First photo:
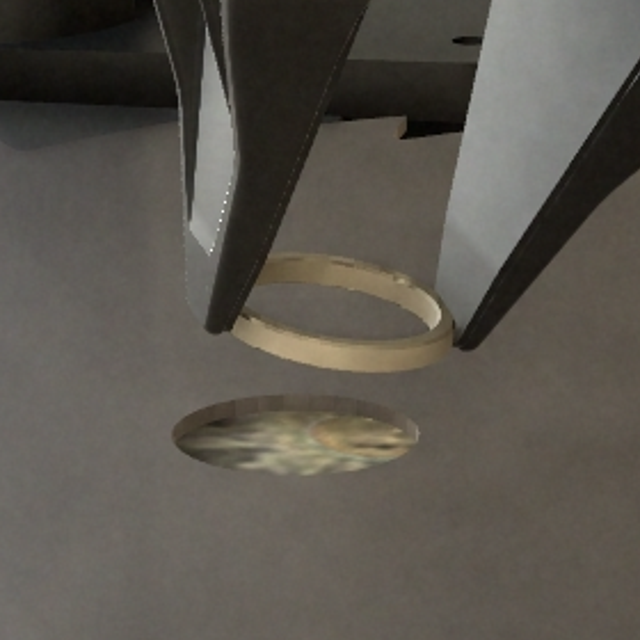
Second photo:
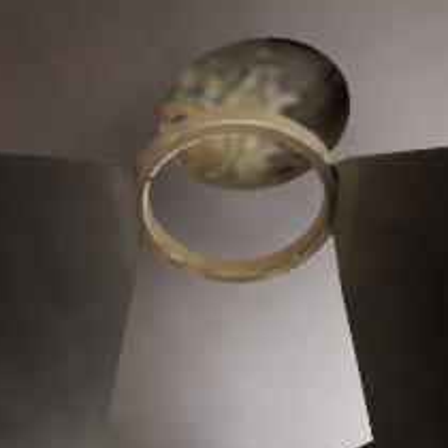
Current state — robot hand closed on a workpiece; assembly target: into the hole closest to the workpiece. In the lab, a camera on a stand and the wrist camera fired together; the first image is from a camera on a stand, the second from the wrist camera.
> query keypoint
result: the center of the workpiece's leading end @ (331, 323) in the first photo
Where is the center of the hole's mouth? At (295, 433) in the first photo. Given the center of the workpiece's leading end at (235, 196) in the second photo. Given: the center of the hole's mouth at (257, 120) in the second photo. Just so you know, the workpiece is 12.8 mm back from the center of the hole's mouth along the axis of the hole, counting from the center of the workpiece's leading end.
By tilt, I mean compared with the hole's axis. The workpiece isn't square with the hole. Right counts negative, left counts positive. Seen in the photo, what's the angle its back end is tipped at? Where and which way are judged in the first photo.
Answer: -9°
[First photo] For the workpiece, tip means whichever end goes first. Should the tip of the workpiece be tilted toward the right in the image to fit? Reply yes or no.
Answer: yes
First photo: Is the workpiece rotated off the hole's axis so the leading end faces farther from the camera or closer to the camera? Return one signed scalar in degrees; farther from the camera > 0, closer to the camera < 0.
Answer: 4
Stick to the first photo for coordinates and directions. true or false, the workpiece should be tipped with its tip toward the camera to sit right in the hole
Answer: true
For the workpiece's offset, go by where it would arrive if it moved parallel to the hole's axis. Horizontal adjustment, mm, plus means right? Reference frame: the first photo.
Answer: -4.5 mm
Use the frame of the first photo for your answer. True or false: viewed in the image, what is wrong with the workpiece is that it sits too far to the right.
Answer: True
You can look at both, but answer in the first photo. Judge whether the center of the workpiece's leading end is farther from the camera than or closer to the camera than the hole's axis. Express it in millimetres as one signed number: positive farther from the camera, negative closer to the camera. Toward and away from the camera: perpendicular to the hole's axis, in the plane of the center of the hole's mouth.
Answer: 4.3
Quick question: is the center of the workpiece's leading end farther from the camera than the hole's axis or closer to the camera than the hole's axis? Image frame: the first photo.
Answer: Farther
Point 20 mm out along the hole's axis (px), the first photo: (294, 278)
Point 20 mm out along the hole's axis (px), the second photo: (283, 211)
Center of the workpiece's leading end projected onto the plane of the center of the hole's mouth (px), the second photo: (223, 139)
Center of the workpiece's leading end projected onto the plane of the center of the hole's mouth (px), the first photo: (331, 422)
